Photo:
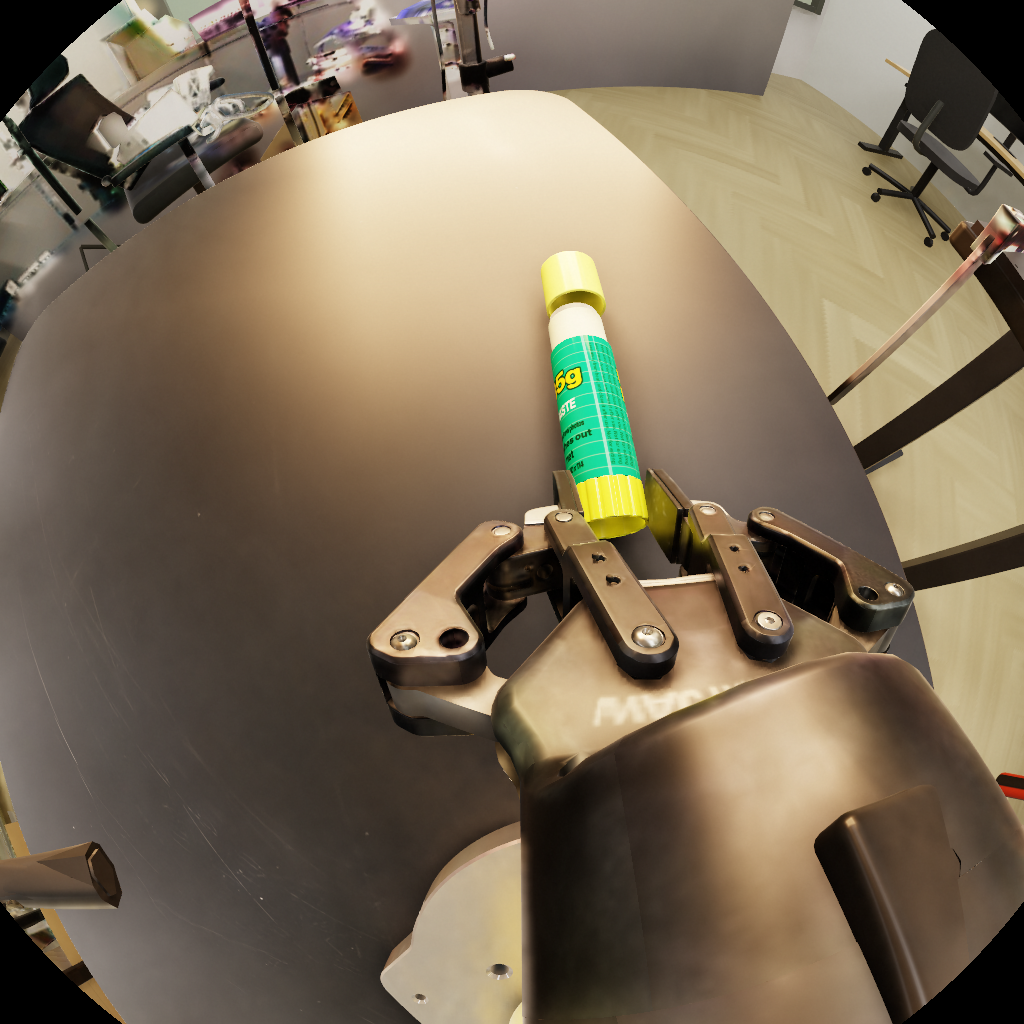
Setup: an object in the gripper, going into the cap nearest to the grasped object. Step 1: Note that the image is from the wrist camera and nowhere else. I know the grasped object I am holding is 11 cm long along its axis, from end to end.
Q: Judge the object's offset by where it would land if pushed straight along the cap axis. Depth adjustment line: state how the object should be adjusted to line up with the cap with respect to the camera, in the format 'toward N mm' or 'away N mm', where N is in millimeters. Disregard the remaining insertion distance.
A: toward 2.9 mm
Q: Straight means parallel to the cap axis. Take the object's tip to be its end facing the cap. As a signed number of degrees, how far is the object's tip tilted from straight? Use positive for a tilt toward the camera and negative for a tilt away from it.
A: -4°
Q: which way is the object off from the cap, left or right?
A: left
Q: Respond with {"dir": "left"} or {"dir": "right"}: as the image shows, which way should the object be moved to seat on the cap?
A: {"dir": "right"}
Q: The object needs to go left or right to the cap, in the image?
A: Right
